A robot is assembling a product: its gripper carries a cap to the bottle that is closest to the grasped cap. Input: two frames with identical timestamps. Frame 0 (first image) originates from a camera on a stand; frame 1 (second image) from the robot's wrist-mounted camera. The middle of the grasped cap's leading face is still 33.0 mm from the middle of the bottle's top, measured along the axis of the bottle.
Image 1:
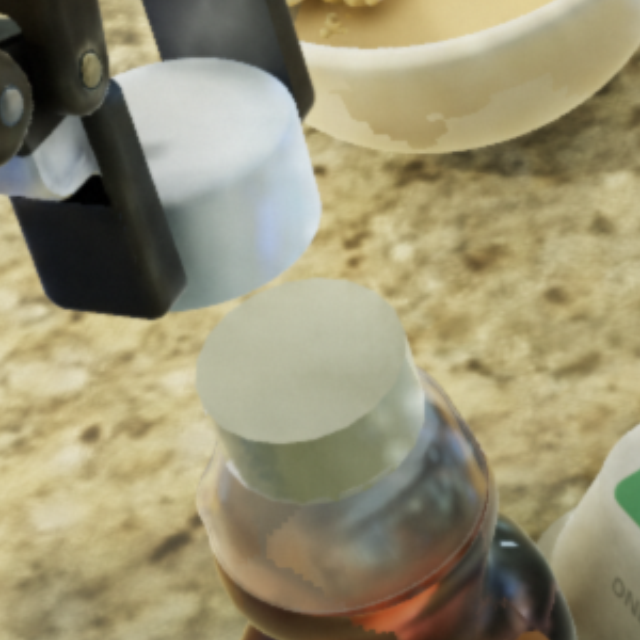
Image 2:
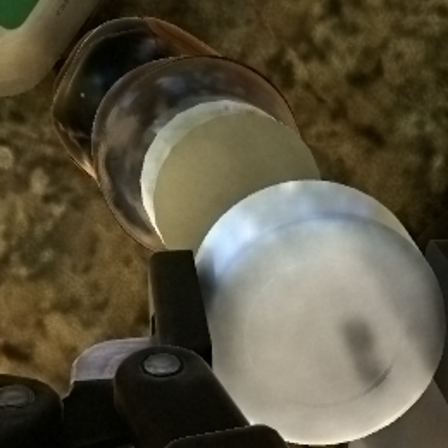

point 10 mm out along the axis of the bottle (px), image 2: [250, 211]
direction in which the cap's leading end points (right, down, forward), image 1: [0.20, 0.75, 0.63]

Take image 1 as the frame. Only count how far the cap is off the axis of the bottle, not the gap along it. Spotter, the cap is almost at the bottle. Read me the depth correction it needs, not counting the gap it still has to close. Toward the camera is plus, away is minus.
+2.7 mm

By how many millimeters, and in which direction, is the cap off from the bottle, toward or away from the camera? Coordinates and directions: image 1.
2.7 mm away from the camera
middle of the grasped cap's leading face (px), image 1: [189, 228]

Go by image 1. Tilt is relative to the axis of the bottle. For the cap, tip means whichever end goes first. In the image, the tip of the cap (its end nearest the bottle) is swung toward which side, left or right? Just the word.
left

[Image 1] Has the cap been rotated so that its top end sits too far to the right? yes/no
yes
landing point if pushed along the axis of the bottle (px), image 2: [255, 239]

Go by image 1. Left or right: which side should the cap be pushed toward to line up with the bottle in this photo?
right

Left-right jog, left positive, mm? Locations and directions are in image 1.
-9.2 mm
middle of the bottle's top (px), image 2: [237, 199]
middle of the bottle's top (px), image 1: [299, 357]
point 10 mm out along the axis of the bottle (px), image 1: [285, 317]
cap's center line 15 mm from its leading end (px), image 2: [319, 325]
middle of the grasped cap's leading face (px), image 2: [305, 293]
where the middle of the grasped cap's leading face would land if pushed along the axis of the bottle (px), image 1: [242, 365]

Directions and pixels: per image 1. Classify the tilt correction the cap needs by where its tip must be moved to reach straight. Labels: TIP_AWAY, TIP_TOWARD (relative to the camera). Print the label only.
TIP_AWAY

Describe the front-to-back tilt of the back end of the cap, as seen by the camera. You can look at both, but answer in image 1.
Leaning away from the camera
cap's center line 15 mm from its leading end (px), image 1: [171, 150]
